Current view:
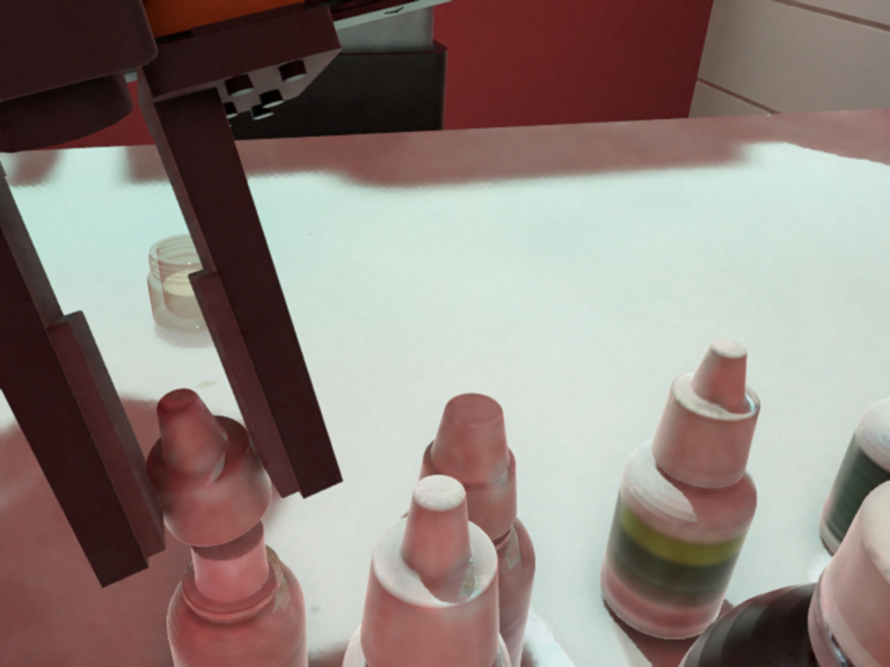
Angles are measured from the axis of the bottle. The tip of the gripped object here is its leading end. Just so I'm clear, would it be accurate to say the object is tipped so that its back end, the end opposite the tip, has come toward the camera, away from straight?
Yes
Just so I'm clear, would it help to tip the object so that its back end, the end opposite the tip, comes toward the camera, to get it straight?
No
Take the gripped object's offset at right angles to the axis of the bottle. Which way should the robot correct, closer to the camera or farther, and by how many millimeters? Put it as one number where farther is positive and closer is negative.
-2 mm
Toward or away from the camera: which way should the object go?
Toward the camera
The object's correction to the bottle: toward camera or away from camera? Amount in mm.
Toward camera, 2 mm.
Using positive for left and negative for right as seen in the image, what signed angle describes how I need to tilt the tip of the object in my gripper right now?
10°
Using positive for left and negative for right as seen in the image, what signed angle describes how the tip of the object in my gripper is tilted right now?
-10°
